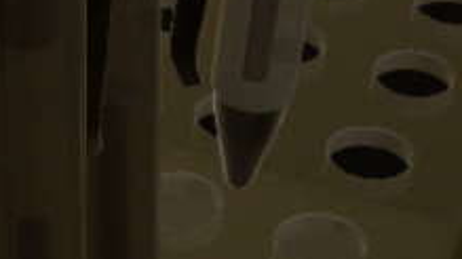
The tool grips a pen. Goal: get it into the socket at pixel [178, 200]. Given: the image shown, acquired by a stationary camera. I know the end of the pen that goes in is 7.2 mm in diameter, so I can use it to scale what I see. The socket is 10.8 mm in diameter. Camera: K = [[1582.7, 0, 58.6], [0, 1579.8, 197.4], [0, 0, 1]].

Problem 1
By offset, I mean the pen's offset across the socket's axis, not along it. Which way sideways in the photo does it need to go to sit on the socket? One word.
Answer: left

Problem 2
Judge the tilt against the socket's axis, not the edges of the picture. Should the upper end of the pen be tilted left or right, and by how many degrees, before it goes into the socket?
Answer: Left, 4 degrees

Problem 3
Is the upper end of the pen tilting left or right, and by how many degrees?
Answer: Right, 4 degrees

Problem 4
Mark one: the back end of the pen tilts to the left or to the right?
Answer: right

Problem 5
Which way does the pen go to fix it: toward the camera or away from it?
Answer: Toward the camera, 3.2 mm.

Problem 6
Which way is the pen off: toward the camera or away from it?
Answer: Away from the camera, 3.2 mm.
